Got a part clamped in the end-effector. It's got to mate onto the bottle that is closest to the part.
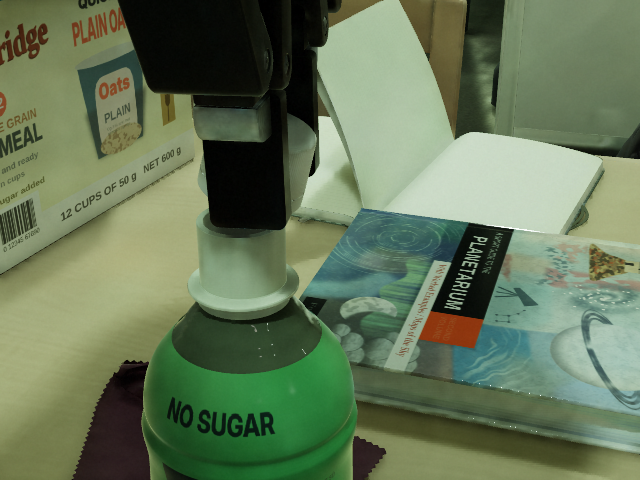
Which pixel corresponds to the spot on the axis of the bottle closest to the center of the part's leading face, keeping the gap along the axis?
[239, 201]
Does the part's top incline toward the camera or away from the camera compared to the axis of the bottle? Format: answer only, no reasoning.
Toward
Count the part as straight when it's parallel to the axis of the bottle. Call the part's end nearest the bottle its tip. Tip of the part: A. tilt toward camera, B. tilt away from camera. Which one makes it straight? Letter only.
A
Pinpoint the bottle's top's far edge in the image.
[240, 200]
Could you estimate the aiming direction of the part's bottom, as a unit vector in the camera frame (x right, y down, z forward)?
[-0.25, 0.84, 0.48]
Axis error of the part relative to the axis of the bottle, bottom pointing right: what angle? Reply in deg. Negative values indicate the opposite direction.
-14.5
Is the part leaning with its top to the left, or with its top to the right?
Top to the right
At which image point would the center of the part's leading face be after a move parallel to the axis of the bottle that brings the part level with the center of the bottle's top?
[250, 206]
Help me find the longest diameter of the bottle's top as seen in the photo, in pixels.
90 px
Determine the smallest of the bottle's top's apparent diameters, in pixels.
37 px
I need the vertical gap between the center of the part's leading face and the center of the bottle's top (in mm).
5 mm
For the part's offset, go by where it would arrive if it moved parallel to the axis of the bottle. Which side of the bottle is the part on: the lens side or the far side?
the far side
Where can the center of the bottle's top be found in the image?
[240, 218]
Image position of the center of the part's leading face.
[249, 189]
